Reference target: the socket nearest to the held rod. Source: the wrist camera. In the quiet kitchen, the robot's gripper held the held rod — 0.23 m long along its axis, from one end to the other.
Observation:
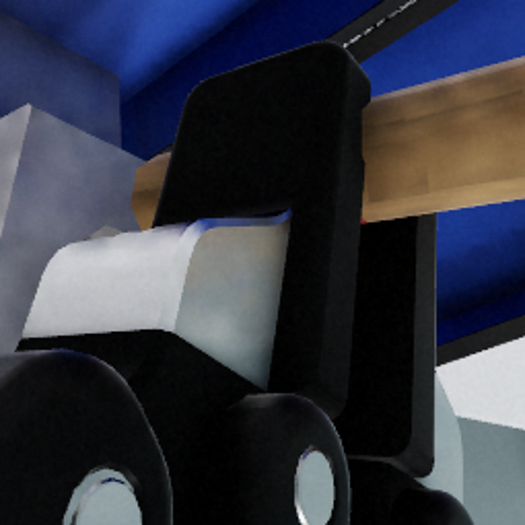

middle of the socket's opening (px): (113, 274)
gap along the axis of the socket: 12.7 mm
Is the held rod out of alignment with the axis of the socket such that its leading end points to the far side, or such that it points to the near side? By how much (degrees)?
near side, 4 degrees
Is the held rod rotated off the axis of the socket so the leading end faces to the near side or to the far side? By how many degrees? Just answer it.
near side, 4 degrees
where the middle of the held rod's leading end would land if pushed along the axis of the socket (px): (102, 222)
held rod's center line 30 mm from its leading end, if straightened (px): (350, 145)
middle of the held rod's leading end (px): (160, 204)
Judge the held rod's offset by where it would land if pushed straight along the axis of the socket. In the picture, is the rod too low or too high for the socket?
It's too high in the picture.
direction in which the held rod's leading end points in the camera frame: [-0.75, 0.24, 0.61]
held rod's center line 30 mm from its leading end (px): (364, 160)
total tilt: 6 degrees
